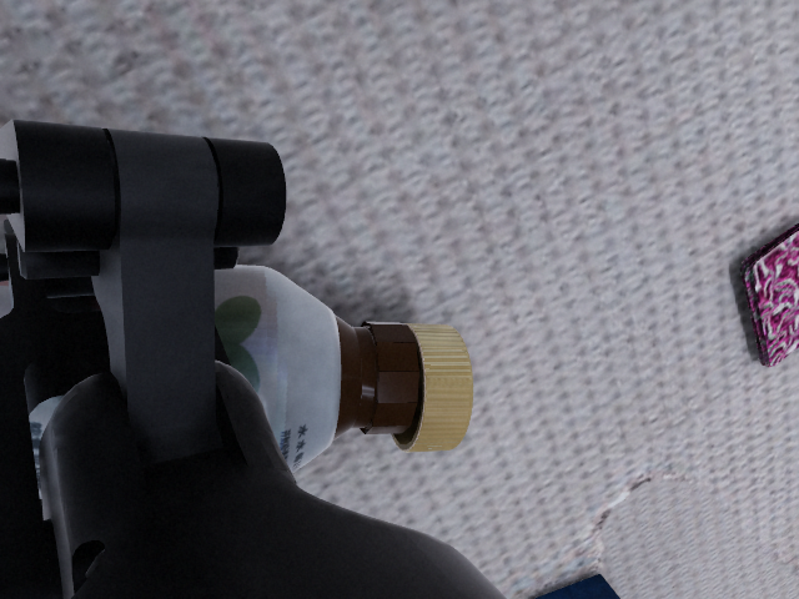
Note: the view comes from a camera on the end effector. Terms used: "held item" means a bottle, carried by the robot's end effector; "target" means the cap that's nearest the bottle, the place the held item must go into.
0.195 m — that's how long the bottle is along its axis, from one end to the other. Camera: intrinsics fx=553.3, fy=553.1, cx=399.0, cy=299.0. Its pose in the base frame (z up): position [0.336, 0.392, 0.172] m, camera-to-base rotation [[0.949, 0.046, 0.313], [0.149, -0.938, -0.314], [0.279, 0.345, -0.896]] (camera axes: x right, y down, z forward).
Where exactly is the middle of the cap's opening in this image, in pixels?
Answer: (402, 386)
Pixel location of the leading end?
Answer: (400, 376)
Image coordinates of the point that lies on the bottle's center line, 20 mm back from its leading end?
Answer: (334, 376)
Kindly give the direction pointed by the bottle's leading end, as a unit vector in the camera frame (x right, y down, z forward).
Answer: [0.95, 0.04, 0.30]
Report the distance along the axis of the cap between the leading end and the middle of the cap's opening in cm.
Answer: 0.11 cm
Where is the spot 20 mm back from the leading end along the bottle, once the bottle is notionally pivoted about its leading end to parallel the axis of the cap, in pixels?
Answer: (334, 376)
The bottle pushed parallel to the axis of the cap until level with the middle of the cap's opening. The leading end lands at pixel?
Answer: (404, 376)
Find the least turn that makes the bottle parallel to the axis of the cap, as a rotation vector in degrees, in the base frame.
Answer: [0, 0, 0]
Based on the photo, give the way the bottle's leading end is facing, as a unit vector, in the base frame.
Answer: [1.00, 0.01, 0.01]
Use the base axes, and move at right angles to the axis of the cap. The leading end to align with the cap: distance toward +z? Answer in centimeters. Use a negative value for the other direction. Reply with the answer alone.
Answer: -0.04
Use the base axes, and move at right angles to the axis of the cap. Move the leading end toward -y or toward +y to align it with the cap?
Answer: -y
